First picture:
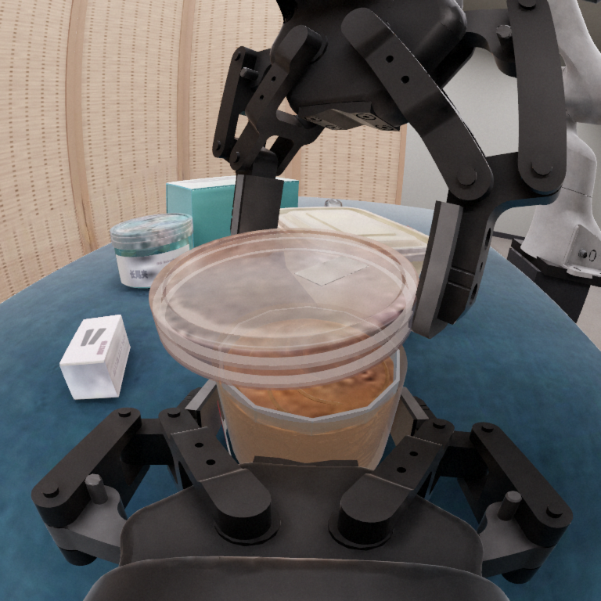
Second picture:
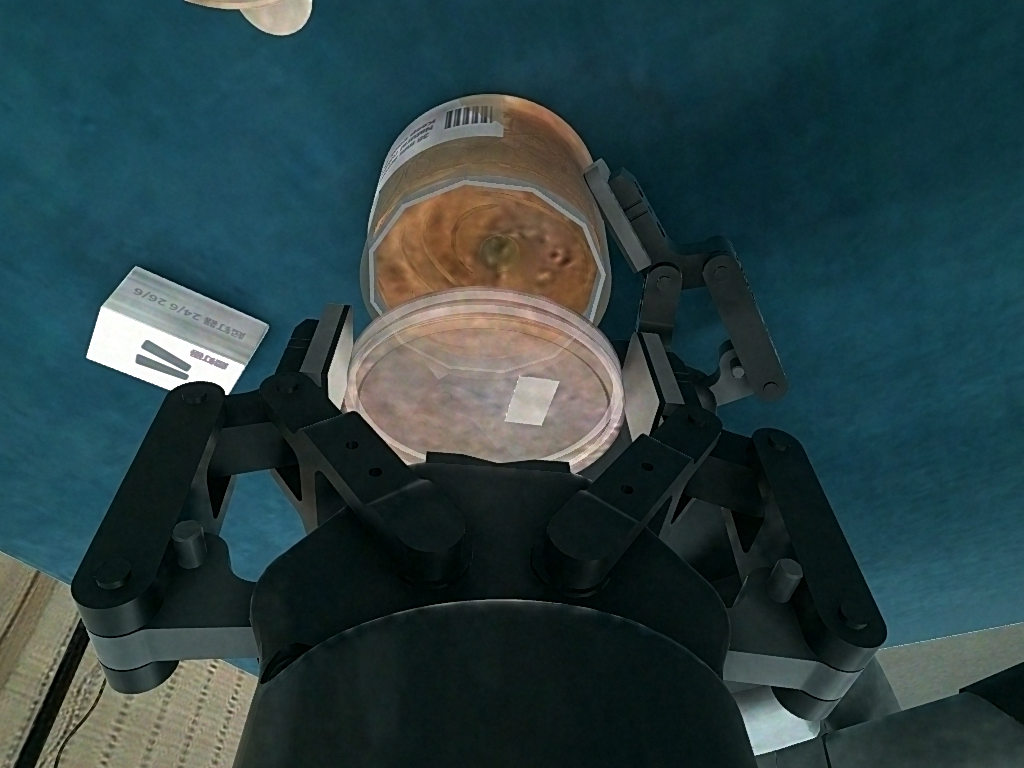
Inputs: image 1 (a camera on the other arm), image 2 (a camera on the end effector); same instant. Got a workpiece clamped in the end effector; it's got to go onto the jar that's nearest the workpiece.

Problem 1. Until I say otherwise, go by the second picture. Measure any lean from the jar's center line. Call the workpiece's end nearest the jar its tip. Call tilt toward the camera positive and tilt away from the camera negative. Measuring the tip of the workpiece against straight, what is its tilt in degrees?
+4°
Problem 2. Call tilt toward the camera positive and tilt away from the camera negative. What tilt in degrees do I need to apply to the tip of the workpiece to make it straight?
-4°
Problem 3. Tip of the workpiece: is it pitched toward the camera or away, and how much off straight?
Toward, 4°
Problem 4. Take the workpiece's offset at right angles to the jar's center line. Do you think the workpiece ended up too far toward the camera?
No
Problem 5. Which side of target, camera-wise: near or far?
Far.
